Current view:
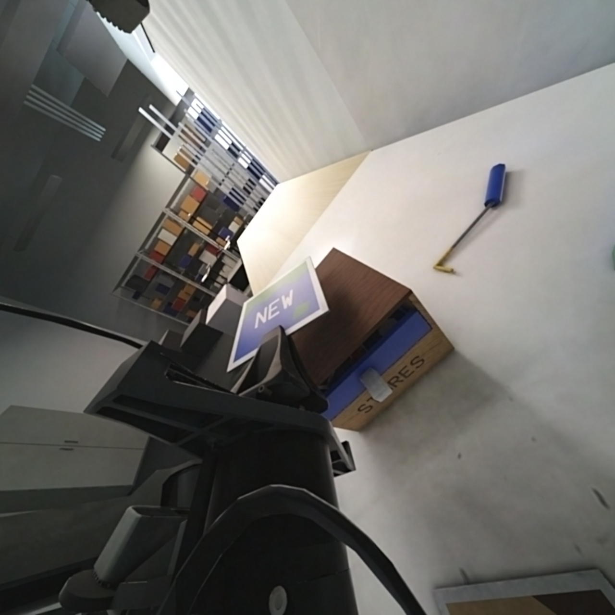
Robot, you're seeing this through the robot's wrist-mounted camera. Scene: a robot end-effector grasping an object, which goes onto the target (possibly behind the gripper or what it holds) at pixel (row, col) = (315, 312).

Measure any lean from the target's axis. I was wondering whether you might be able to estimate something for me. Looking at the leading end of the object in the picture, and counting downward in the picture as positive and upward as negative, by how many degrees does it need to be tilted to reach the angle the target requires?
-11°
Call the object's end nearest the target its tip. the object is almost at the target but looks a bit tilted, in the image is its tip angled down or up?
its tip is angled down.
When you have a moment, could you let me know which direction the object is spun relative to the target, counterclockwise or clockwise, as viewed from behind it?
Clockwise
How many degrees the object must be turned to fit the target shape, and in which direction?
12° counterclockwise
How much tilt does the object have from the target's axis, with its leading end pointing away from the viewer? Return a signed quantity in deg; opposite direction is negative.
1
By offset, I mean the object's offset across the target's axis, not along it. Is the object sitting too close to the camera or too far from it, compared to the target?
Too far
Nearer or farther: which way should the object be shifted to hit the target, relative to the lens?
Nearer
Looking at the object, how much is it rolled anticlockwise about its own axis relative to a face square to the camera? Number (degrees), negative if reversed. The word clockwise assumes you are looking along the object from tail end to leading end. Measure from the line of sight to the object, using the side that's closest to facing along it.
-26
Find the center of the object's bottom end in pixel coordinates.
[275, 307]
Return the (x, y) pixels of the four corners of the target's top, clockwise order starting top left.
[333, 246], [412, 289], [281, 417], [263, 328]
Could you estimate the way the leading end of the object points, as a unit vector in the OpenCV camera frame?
[0.57, 0.62, 0.55]
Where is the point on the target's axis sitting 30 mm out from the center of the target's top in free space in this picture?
[295, 303]
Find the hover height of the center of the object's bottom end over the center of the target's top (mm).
44.7 mm
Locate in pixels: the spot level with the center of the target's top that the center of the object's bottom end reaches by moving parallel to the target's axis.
[303, 323]
